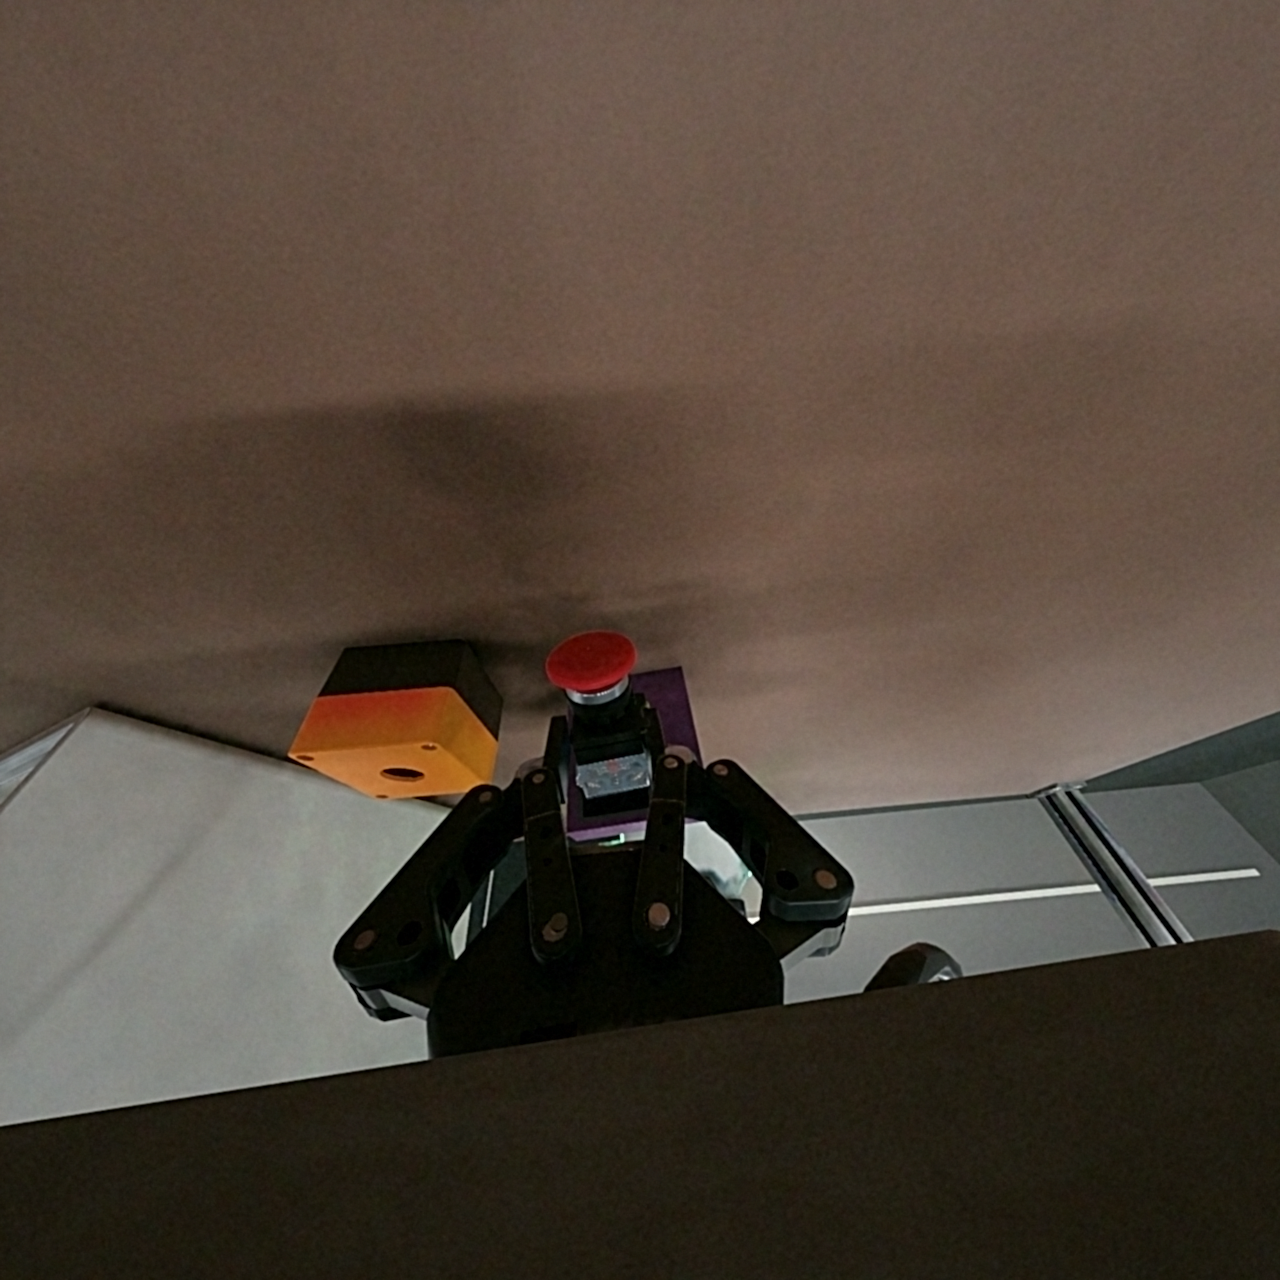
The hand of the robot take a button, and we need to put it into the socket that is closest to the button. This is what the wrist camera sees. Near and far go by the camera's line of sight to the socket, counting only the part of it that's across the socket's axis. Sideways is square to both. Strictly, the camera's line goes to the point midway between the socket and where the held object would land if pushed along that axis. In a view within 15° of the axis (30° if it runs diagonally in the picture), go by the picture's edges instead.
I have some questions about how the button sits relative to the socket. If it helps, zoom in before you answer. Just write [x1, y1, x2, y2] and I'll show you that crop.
[520, 610, 760, 850]
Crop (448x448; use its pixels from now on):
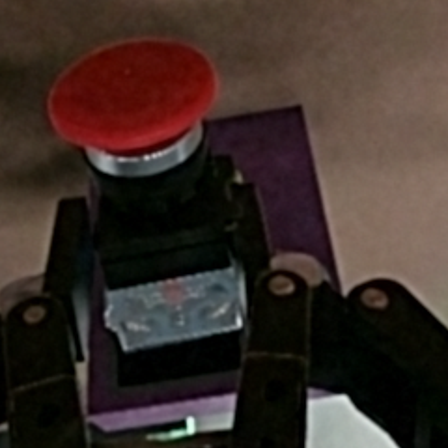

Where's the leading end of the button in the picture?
(179, 302)

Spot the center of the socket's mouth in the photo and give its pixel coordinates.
(176, 327)

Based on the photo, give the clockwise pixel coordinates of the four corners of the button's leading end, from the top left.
(122, 274), (226, 254), (242, 333), (125, 357)

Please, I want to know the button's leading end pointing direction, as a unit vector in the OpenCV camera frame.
[0.11, 0.84, 0.52]

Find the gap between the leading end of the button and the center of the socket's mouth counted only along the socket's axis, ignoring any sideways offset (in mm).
19 mm

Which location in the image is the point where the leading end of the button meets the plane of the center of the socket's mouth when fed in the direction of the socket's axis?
(190, 322)

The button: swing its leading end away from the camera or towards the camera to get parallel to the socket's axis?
Away

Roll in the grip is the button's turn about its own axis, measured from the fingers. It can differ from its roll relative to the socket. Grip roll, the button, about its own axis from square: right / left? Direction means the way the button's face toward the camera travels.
Right

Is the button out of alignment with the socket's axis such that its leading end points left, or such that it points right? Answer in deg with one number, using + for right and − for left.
-12

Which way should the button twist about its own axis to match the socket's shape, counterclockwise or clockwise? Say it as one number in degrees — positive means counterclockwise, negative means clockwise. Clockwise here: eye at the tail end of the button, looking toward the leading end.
-5

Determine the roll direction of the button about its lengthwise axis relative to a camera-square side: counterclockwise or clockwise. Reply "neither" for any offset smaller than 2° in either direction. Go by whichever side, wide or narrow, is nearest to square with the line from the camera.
Clockwise

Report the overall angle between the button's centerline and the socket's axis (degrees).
21°
